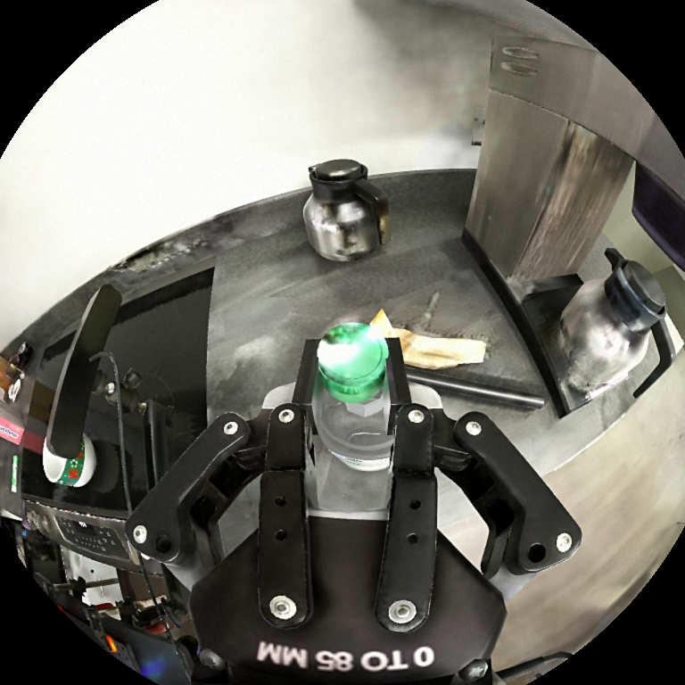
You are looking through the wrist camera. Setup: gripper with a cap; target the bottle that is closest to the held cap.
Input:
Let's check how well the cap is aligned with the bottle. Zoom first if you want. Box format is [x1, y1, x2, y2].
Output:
[300, 320, 430, 450]
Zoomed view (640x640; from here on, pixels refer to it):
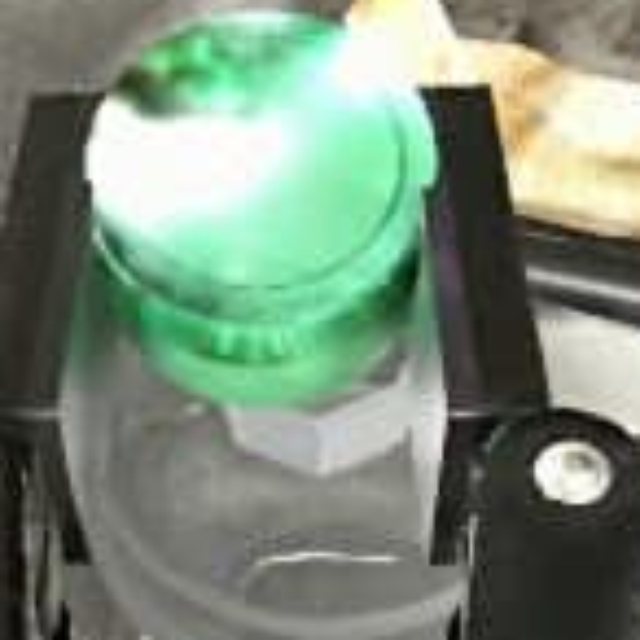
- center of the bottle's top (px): (314, 310)
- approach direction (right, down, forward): [0.10, 0.52, 0.85]
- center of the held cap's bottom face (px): (265, 257)
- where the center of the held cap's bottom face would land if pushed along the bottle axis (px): (269, 284)
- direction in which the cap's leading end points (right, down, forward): [0.07, 0.52, 0.85]
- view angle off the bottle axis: 22°
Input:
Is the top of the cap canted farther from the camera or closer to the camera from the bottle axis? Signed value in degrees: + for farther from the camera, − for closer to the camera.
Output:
0
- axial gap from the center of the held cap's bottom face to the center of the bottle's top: 7 mm
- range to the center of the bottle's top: 13.1 cm
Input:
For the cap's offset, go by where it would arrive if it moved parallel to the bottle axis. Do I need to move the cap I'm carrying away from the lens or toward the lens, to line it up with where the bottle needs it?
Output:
I need to move it toward the lens.
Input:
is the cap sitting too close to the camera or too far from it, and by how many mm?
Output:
too far from the camera, 3 mm
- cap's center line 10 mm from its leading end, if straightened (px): (258, 210)
